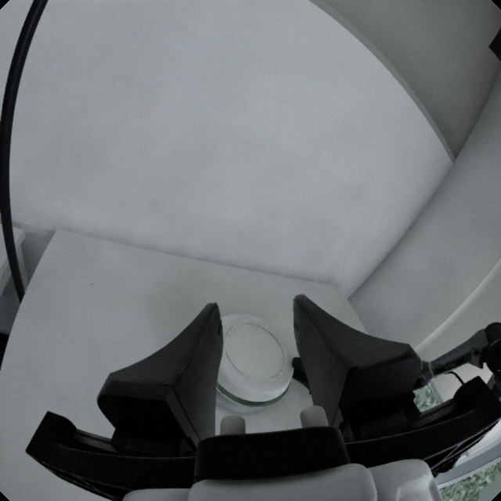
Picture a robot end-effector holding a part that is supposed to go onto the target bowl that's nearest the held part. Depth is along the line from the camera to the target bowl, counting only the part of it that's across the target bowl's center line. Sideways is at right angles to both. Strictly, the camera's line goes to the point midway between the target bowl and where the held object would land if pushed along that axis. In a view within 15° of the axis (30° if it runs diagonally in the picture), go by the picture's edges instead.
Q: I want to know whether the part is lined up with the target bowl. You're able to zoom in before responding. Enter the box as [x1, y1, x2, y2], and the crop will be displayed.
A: [150, 270, 320, 440]
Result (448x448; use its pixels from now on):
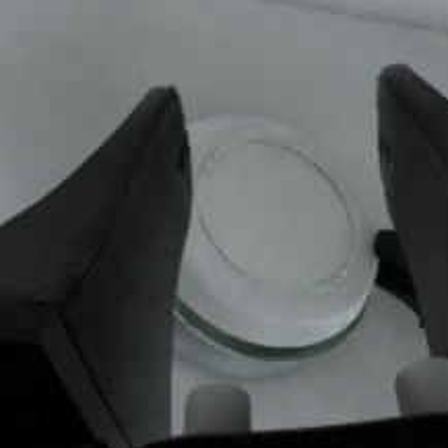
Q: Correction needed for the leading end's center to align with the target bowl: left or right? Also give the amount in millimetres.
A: right, 9.3 mm
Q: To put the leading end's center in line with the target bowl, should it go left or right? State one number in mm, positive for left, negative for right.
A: -9.3
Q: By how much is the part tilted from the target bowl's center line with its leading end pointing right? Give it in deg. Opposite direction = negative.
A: -0.7
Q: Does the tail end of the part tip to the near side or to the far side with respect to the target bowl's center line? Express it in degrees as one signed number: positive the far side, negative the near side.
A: 0.8
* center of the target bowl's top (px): (264, 243)
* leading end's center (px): (264, 225)
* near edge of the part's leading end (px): (182, 300)
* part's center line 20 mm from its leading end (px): (278, 212)
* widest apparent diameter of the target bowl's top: 252 px
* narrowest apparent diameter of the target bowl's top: 196 px
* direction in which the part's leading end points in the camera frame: [-0.47, 0.74, 0.49]
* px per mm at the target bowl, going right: 1.4
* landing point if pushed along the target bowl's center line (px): (254, 235)
